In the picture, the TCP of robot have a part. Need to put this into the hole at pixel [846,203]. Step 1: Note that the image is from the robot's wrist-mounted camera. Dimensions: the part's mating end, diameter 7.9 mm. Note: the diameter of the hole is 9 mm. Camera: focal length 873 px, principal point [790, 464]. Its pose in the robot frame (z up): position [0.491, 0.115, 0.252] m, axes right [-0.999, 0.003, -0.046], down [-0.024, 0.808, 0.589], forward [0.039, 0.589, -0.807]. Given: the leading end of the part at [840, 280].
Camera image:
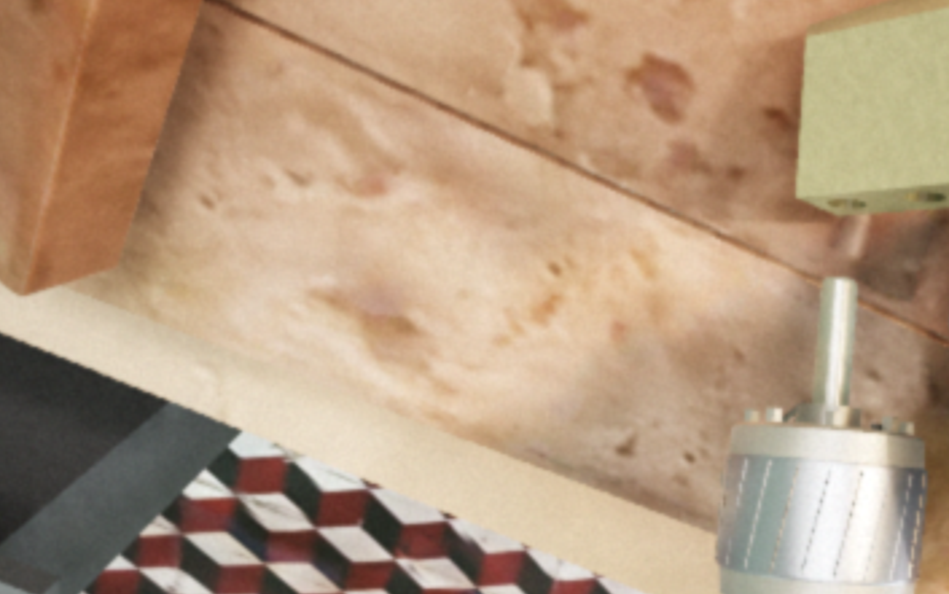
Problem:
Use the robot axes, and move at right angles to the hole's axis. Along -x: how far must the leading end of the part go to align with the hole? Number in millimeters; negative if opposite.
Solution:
0
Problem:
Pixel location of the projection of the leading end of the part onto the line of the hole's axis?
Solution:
[841, 285]
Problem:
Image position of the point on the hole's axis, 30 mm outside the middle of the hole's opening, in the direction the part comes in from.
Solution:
[837, 336]
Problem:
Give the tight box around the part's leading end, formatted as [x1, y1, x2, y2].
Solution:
[822, 276, 858, 284]
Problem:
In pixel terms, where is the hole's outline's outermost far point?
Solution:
[846, 208]
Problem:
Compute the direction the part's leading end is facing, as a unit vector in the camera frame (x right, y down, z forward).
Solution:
[0.08, -1.00, 0.01]
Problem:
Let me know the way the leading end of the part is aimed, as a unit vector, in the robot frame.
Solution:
[-0.06, -0.80, -0.60]
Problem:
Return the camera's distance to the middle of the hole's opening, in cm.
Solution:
20.7 cm
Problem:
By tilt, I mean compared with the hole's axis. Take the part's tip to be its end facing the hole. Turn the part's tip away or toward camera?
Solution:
toward
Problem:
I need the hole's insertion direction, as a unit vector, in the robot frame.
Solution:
[-0.04, -0.84, -0.54]
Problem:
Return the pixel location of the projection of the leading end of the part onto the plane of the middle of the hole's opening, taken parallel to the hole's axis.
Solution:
[846, 196]
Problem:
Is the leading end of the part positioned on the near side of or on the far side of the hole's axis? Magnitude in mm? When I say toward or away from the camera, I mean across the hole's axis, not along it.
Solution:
Unclear from this view: somewhere between 12 mm to the near side and 0 mm. A closer look or another angle would help.
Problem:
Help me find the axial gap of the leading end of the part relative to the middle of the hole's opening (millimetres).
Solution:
18 mm
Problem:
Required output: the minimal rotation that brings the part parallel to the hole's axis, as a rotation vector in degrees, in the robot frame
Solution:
[-4, 0, 1]
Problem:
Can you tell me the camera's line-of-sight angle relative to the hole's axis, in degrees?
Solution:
76.7 deg
